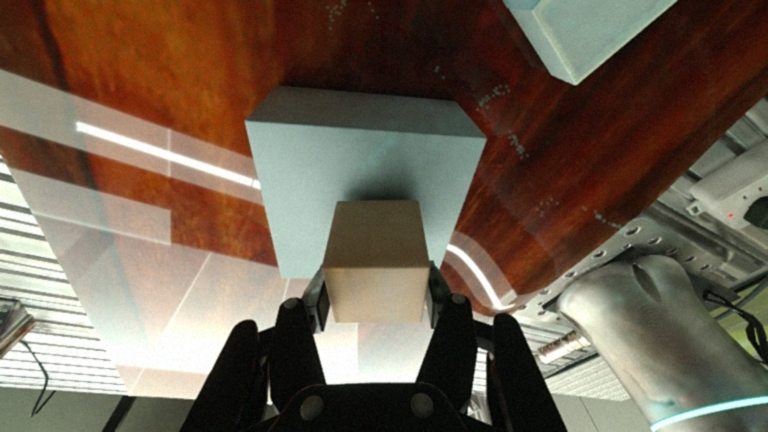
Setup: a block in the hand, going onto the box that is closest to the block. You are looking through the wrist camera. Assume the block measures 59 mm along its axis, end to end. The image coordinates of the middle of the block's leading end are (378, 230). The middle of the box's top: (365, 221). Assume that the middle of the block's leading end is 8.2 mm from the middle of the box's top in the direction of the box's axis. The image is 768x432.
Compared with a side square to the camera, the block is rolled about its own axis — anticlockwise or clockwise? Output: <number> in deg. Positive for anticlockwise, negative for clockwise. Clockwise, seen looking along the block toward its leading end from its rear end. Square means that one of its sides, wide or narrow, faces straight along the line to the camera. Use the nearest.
+2

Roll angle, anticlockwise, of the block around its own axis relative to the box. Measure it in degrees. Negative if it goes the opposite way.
+6

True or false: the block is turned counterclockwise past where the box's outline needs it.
True

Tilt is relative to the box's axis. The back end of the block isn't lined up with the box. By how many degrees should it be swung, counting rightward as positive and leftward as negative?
+4°

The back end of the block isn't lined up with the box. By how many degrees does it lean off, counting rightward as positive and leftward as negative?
-4°

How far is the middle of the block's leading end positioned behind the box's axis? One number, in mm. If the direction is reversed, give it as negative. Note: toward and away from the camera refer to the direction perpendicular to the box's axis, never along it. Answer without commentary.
+2.4

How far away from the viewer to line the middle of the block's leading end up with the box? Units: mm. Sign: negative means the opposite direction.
-2.4

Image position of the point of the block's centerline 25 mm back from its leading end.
(378, 255)

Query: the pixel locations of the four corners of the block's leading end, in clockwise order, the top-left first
(336, 199), (419, 199), (413, 255), (344, 256)

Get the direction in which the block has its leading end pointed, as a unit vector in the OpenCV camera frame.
[0.00, -0.63, 0.78]

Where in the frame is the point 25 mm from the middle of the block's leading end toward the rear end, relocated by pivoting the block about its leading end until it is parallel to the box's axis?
(380, 255)
